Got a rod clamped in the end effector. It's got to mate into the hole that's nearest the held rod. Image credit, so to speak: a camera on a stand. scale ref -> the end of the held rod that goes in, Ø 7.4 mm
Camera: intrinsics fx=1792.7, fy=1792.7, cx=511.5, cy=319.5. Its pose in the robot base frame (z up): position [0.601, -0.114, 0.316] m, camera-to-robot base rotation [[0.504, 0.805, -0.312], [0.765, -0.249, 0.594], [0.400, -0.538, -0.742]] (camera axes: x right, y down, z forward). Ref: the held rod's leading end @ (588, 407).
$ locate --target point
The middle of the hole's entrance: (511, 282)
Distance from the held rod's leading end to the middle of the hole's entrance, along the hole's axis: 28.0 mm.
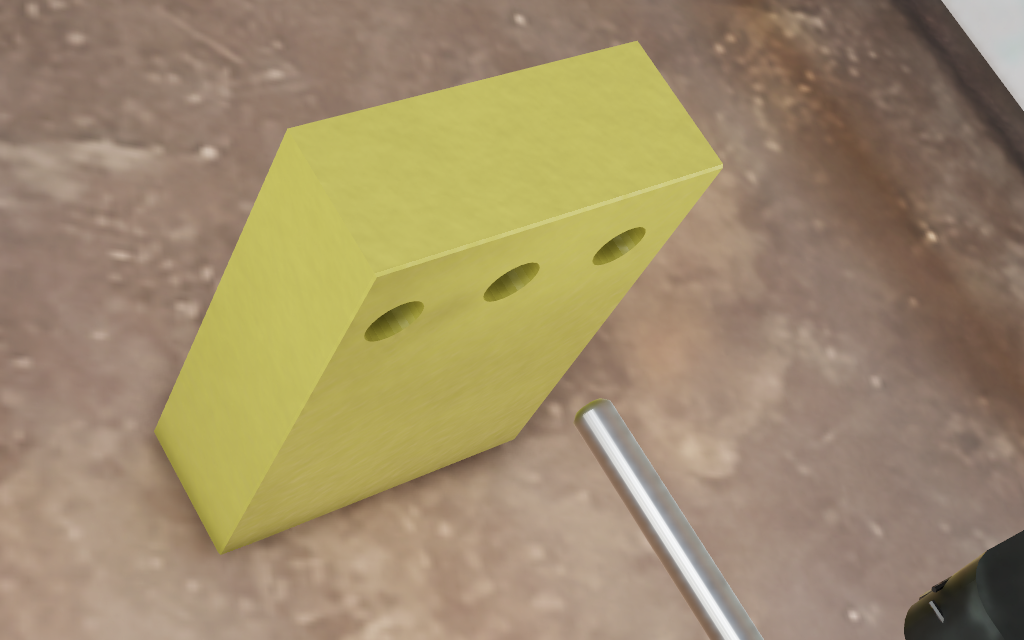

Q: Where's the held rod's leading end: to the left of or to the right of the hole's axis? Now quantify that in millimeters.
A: 0.3 mm left
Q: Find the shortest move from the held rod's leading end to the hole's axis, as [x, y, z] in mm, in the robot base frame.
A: [0.0, 3.1, -3.4]
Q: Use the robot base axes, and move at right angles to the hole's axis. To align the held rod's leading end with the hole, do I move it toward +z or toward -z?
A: -z
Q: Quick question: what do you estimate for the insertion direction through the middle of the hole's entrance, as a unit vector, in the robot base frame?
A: [-1.00, 0.00, 0.00]
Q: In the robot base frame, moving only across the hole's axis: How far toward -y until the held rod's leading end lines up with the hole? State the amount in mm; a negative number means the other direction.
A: -3.1
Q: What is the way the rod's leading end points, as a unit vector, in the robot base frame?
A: [-1.00, -0.01, 0.01]
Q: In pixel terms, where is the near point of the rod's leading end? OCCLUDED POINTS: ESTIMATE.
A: (586, 403)
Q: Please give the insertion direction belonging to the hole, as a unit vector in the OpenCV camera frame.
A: [-0.50, -0.81, 0.31]
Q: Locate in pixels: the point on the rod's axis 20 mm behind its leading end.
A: (652, 506)
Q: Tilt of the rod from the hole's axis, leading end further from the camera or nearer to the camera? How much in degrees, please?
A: 1 degree nearer
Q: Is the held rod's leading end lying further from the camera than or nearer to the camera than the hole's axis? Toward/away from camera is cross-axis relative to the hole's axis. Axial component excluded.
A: Nearer
